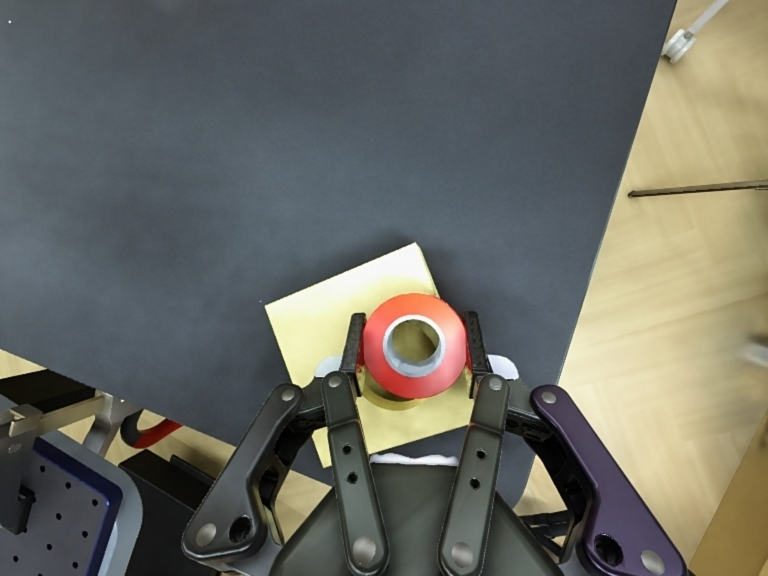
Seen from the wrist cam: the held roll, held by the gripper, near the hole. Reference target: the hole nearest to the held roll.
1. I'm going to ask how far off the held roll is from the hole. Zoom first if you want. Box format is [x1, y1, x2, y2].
[280, 240, 510, 470]
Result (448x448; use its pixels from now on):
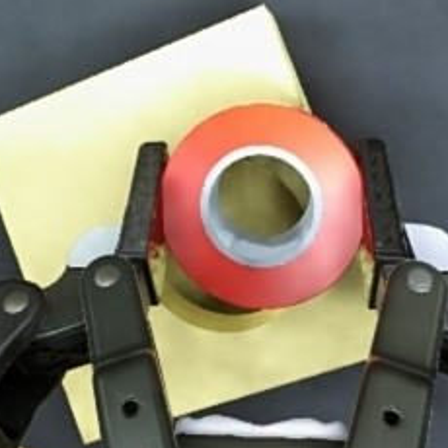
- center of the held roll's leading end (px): (264, 190)
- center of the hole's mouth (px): (221, 244)
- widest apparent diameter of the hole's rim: 181 px
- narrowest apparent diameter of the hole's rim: 171 px
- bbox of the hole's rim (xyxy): [135, 155, 311, 332]
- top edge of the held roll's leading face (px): (264, 100)
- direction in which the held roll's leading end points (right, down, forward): [0.13, -0.01, 0.99]
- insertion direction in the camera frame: [0.19, -0.01, 0.98]
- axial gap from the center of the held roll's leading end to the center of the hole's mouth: 3.4 mm
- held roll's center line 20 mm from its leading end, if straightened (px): (256, 203)
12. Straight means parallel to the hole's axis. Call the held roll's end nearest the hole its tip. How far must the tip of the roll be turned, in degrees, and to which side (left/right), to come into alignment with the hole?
4 degrees, right
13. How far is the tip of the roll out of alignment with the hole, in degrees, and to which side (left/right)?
4 degrees, left
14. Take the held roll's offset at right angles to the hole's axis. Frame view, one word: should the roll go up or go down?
down
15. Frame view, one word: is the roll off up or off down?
up
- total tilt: 4 deg
